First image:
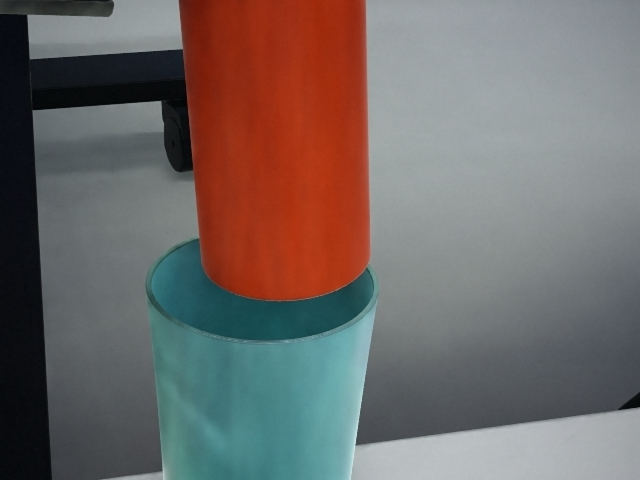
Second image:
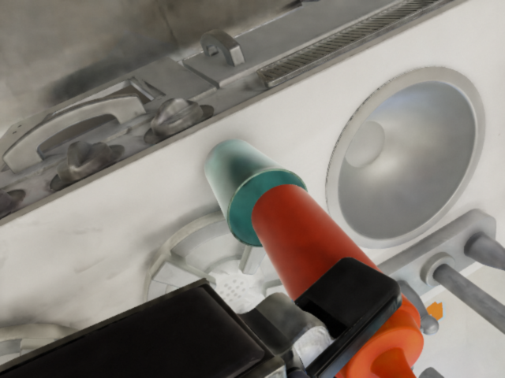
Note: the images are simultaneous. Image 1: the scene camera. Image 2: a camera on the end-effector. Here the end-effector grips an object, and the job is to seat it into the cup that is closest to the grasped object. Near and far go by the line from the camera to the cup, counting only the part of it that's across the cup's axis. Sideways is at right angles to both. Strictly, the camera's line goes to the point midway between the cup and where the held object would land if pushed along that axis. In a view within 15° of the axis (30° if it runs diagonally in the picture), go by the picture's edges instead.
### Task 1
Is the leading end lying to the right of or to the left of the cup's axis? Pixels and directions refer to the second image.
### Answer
right

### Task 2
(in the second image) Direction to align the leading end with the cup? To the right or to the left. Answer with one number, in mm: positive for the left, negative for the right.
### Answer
+3.9

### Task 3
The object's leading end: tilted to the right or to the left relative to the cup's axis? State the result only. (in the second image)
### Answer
right
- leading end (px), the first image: (286, 259)
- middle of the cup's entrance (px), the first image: (262, 281)
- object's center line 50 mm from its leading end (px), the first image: (273, 27)
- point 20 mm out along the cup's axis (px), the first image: (264, 193)
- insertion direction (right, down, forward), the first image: [-0.04, 0.88, 0.48]
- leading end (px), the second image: (281, 212)
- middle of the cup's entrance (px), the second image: (269, 209)
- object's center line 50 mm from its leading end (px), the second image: (325, 273)
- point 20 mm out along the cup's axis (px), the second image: (285, 228)
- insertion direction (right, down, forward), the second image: [-0.35, -0.41, 0.84]
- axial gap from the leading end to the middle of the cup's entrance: 5.4 mm
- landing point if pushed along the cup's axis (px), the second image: (277, 208)
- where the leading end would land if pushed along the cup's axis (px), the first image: (285, 282)
